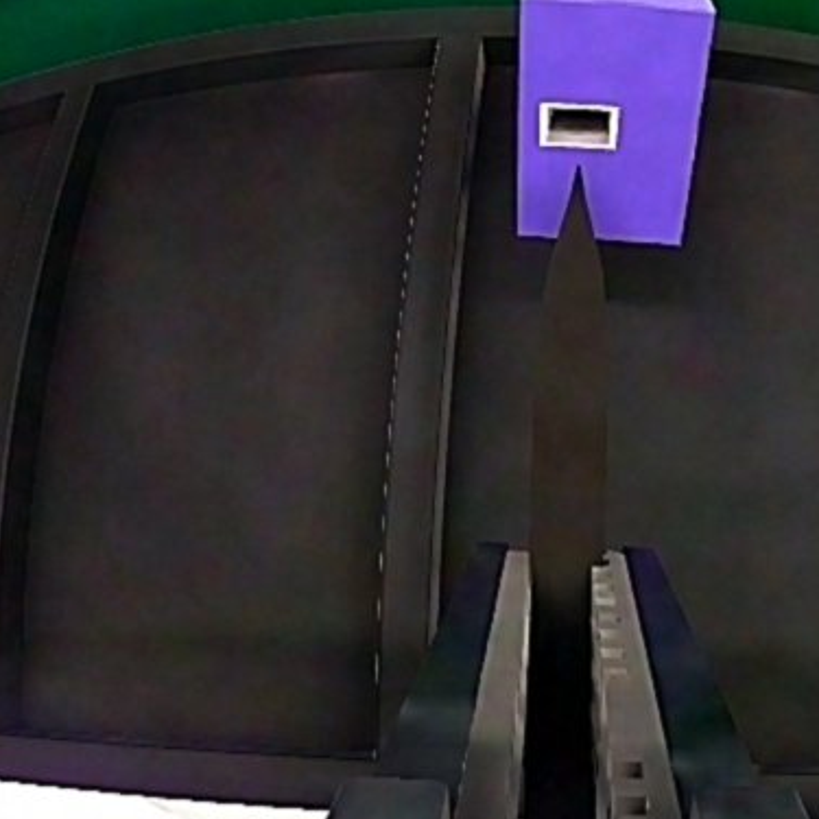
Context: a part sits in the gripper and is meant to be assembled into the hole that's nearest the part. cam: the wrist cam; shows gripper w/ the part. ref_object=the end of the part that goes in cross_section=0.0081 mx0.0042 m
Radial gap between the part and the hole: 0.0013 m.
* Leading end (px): (578, 168)
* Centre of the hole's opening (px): (578, 126)
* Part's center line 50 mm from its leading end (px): (568, 352)
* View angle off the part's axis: 30.1°
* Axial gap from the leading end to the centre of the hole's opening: 3 mm
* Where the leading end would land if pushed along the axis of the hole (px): (579, 162)

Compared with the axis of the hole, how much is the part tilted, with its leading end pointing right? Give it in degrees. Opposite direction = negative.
-0.6

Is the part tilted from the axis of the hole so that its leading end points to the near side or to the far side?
Near side

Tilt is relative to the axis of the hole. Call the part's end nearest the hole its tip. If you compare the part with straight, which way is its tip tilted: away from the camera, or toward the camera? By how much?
Toward the camera, 5.3 degrees

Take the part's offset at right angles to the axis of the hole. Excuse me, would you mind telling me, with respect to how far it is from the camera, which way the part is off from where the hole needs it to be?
Too far from the camera

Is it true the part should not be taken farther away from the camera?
Yes

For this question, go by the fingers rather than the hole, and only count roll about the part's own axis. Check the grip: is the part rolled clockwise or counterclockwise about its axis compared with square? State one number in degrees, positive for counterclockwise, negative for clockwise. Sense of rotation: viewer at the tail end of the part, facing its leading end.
-0.8
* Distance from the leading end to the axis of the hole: 7 mm
